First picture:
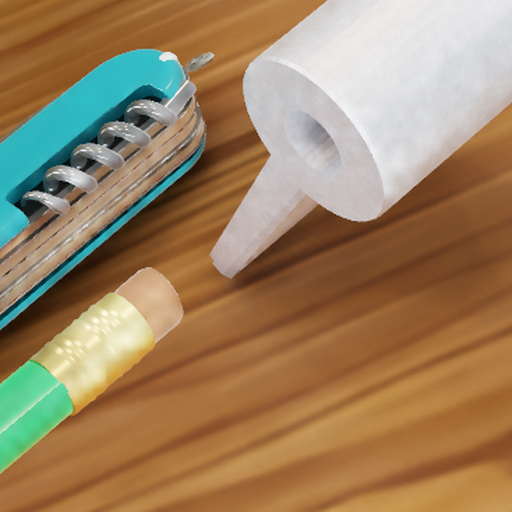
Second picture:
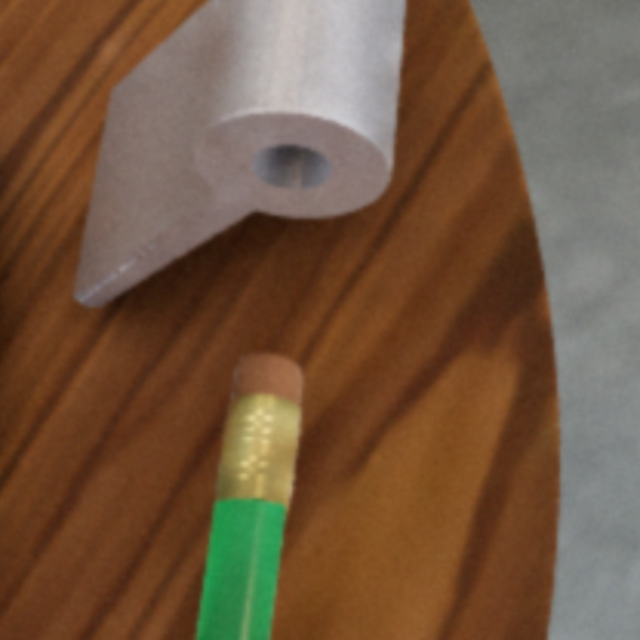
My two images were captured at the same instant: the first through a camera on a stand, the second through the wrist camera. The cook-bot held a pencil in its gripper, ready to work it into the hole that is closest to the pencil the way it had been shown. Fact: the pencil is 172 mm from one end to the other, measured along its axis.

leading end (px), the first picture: (167, 289)
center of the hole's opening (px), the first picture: (312, 142)
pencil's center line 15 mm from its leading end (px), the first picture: (77, 365)
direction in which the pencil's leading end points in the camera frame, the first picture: [0.72, -0.62, 0.32]
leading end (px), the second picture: (270, 363)
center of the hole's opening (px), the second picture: (291, 167)
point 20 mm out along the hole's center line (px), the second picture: (275, 302)
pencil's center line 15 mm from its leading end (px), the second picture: (255, 476)
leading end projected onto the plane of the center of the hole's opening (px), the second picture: (292, 183)
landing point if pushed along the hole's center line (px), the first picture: (317, 163)

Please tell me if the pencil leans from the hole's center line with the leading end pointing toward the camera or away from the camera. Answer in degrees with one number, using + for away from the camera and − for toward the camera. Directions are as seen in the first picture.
-1

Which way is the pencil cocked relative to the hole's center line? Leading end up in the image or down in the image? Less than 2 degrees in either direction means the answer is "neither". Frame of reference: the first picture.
neither

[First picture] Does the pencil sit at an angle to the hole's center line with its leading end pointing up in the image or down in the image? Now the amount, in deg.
0 degrees

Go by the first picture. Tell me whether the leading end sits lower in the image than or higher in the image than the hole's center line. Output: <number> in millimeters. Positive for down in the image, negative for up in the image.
2.5

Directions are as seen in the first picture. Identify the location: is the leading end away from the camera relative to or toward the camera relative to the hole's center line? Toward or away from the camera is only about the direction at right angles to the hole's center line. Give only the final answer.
away

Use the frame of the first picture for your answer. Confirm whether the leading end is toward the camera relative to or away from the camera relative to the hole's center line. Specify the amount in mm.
2.7 mm away
